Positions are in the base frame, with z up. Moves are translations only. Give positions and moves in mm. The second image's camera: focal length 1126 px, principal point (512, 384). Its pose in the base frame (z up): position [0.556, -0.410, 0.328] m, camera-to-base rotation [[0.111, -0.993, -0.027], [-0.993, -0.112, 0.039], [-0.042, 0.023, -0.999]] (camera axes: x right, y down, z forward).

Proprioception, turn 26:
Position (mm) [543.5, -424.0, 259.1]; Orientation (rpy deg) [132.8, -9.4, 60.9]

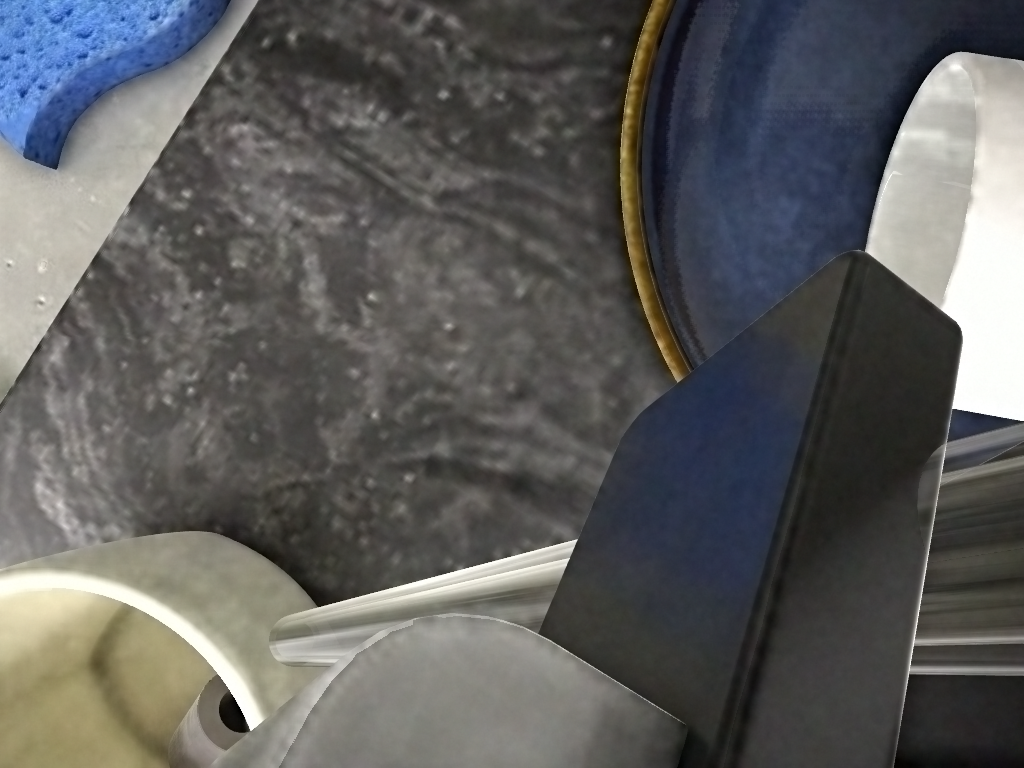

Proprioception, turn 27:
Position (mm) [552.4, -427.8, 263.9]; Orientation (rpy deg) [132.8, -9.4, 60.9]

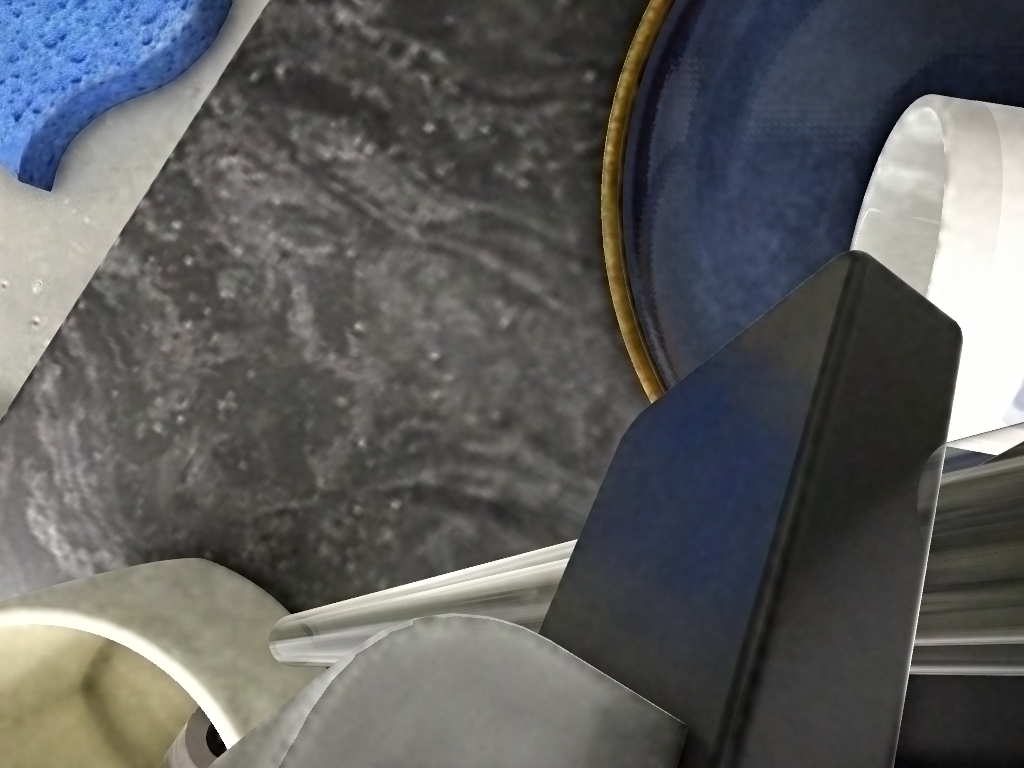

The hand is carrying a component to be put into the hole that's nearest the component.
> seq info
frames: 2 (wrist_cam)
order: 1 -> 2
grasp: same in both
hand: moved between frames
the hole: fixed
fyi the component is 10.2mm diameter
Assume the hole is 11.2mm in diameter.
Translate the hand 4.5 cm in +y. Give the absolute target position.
[552.4, -382.8, 263.9]
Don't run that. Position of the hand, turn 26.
[543.5, -424.0, 259.1]
